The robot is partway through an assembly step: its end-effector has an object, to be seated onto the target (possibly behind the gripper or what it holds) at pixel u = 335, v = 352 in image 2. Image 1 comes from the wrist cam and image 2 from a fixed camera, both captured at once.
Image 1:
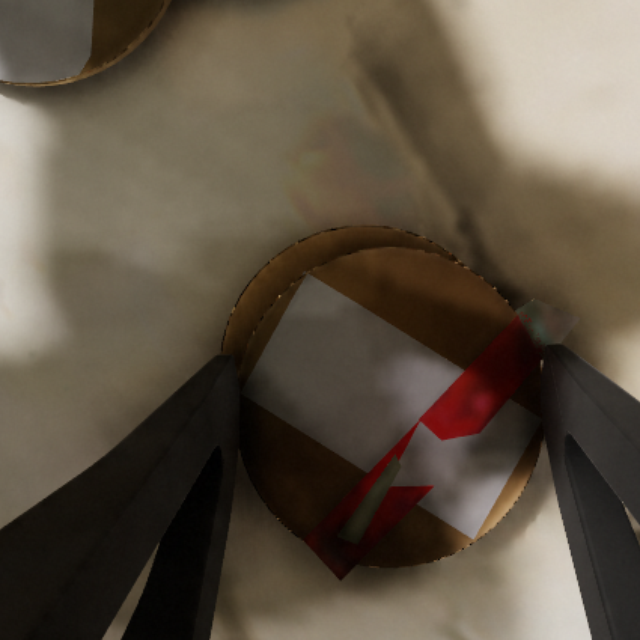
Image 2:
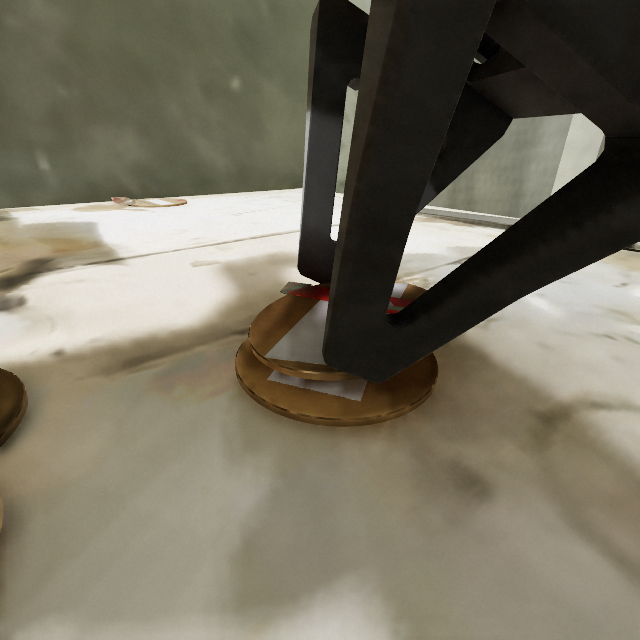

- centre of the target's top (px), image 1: [365, 369]
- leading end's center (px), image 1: [391, 401]
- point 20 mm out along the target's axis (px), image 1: [365, 408]
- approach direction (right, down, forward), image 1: [-0.04, -0.05, 1.00]
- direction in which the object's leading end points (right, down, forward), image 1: [-0.03, 0.11, 0.99]
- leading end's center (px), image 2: [346, 321]
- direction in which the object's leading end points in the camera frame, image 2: [0.13, 0.88, 0.45]
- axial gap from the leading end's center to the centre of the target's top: 7.3 mm
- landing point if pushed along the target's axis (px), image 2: [345, 343]
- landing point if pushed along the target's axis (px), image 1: [389, 387]
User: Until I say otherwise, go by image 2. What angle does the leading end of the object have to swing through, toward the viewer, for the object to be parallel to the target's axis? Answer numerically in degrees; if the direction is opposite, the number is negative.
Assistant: 2
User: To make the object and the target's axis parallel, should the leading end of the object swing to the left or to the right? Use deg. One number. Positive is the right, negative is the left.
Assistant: -8
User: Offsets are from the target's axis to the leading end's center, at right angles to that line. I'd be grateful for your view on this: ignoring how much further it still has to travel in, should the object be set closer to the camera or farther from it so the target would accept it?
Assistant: closer
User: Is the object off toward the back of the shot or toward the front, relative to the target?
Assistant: Toward the back
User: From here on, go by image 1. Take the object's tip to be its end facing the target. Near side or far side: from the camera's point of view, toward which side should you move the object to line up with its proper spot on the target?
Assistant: Near side
